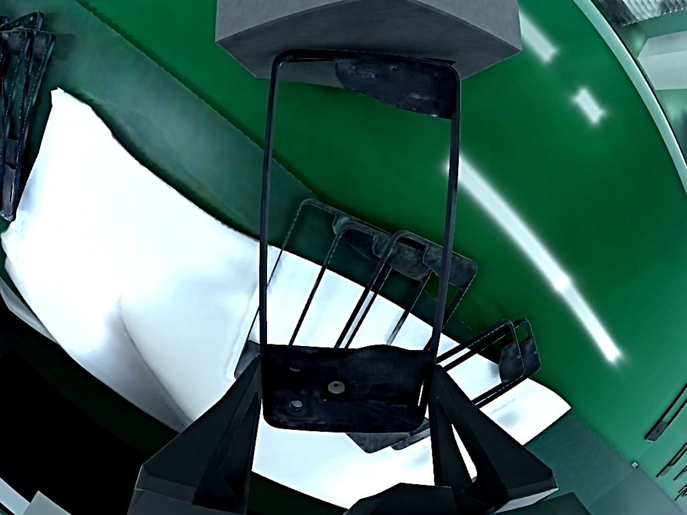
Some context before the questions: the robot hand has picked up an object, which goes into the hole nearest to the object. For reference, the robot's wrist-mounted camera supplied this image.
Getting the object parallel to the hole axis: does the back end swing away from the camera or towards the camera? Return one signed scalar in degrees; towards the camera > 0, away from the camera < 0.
-9
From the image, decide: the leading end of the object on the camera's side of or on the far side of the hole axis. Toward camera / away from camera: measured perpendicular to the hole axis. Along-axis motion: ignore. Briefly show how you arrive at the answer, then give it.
Leading end at [368, 54], hole at [367, 57]
Gap along the axis ≈ 3.1 mm
Pushed straight in, it lands at [368, 47]
Its miss has a component of 10.1 px towards the camera
Scale that way ≈ 0.63 px/mm
Offset = 10.1 / 0.63 = 16.0 mm
Answer: camera's side
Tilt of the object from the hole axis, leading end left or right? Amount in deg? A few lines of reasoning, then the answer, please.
Leading end at [368, 54]
50 mm back along its center line: [362, 169]
If it were straight, that would be at [370, 170]
The difference has a component of 7.7 px left
At about 2.47 px/mm, that's 7.7 / 2.47 = 3.1 mm
Its back end leans asin(3.1 / 50) = 4° that way, so its leading end points right
Answer: 4° right
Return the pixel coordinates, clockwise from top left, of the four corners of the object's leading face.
[281, 47], [454, 63], [449, 68], [283, 54]
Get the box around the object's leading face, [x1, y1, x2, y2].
[281, 47, 454, 68]
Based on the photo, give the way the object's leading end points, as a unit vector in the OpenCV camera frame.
[0.06, -0.98, -0.17]
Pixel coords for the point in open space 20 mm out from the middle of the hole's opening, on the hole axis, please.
[368, 98]
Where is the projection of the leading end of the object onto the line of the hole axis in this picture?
[367, 63]
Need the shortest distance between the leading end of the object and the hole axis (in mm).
16.1
